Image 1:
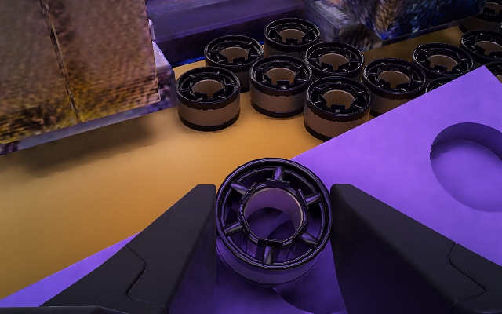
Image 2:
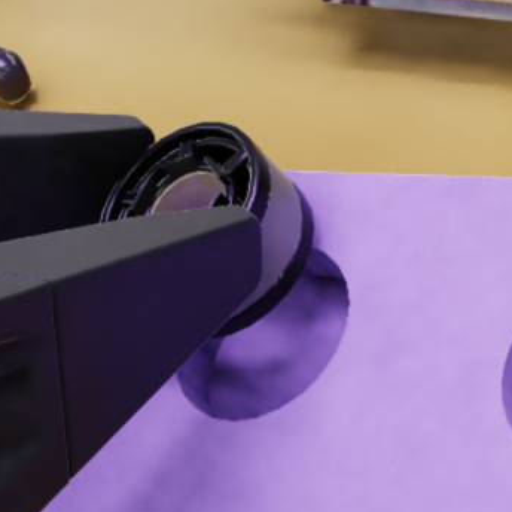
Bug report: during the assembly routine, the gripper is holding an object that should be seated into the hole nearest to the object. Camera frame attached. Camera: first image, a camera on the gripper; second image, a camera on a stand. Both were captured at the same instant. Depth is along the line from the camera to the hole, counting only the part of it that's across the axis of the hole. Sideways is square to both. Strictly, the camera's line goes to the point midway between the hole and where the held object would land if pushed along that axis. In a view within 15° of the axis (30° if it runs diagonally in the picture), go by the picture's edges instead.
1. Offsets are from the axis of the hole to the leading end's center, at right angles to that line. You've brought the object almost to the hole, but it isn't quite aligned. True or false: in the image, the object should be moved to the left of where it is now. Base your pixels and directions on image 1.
False

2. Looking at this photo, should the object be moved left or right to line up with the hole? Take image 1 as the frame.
It should be moved right.
